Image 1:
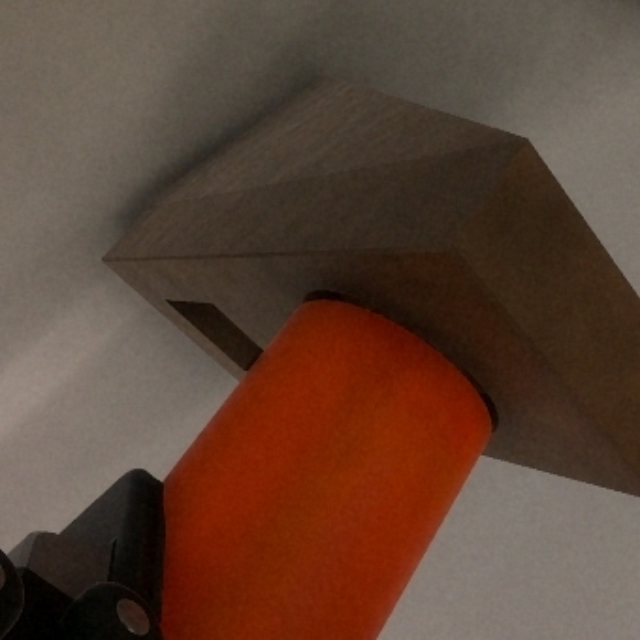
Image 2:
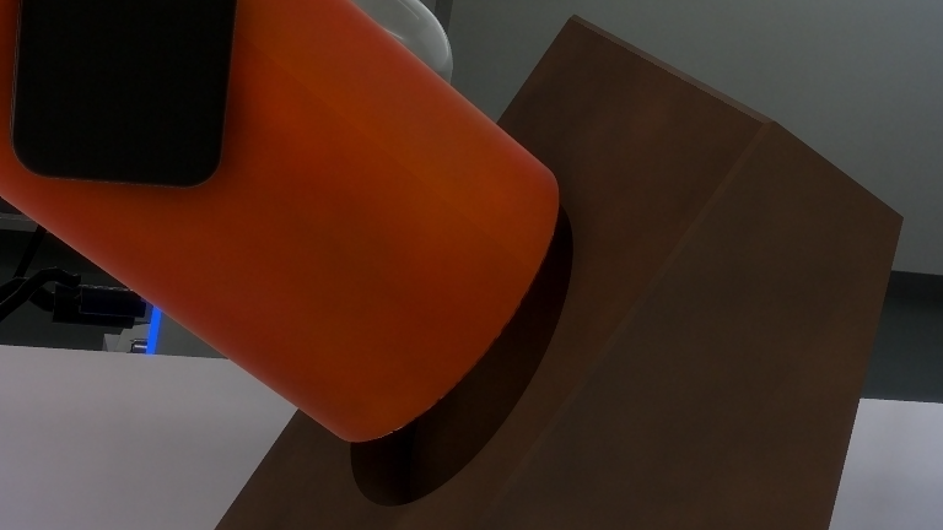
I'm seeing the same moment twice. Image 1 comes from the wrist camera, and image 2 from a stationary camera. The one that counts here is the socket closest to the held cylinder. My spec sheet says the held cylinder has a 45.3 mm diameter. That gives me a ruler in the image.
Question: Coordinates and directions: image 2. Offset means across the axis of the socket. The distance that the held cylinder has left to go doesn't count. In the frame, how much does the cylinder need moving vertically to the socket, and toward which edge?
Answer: 4.1 mm, toward the bottom edge
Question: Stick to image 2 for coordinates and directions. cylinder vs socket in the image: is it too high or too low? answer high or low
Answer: high
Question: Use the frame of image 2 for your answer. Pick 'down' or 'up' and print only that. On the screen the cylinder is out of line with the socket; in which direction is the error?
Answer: up
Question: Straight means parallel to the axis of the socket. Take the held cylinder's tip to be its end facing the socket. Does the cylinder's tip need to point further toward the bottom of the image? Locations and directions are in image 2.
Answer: No
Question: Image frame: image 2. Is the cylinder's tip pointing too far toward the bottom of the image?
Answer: Yes
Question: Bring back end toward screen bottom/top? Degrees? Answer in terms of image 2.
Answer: Toward screen bottom, 6°
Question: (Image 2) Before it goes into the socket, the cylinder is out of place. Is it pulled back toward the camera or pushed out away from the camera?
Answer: Pushed out
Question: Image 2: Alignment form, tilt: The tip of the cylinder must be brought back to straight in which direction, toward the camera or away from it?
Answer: The tip must be brought back 2° away from the camera.
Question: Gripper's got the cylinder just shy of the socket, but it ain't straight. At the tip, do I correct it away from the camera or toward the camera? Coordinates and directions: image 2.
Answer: Away
